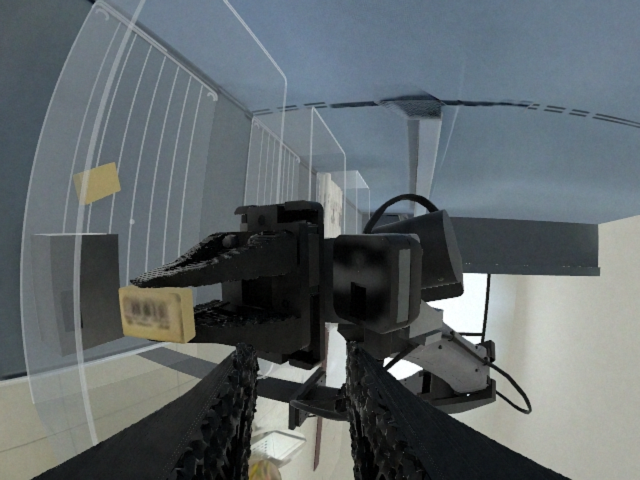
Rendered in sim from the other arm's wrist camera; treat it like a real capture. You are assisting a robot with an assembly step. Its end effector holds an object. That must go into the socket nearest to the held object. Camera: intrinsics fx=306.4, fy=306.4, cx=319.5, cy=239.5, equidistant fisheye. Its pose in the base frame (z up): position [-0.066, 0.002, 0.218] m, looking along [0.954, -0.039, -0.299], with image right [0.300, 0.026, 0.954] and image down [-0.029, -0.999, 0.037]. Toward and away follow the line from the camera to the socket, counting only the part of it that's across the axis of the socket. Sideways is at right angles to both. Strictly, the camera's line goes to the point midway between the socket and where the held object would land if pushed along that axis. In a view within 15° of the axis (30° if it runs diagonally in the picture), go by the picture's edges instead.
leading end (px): [127, 309]
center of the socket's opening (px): [71, 310]
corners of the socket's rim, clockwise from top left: [60, 291], [79, 288], [83, 328], [65, 332]
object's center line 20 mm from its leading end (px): [163, 313]
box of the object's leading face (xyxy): [117, 284, 136, 335]
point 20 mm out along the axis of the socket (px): [88, 318]
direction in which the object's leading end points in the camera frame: [-1.00, 0.00, 0.04]
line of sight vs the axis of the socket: 28.9°
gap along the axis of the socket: 52.9 mm
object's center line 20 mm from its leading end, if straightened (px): [156, 318]
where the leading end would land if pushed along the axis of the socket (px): [74, 291]

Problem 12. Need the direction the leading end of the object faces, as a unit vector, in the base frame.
[-0.26, -0.03, -0.96]

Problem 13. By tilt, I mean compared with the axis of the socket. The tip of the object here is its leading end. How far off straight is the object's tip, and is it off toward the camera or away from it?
12.9°, toward the camera

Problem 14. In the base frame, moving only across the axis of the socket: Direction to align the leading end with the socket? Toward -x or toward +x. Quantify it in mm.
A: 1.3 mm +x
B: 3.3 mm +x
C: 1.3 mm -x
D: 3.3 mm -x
D

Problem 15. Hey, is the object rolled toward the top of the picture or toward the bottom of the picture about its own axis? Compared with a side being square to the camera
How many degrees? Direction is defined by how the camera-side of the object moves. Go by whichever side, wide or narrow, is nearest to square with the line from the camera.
17.0° down

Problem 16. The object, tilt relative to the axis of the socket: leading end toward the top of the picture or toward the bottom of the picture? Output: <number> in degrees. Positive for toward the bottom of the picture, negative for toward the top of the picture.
8.6

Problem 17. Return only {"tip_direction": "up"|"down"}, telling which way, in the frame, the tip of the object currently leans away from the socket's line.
{"tip_direction": "down"}
